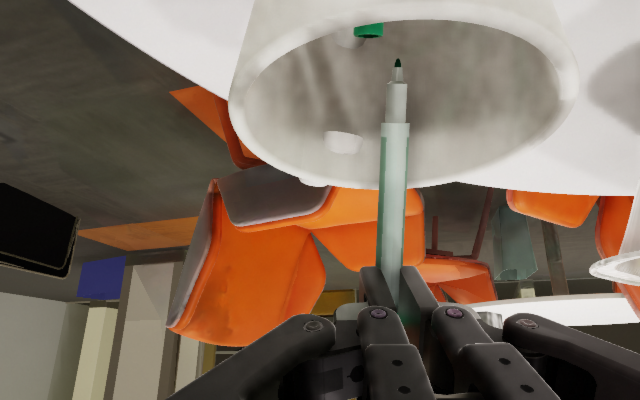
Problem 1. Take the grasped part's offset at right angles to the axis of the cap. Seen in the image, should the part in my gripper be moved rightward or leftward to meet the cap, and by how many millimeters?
Leftward, 10.5 mm
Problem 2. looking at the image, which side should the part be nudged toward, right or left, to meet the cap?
left
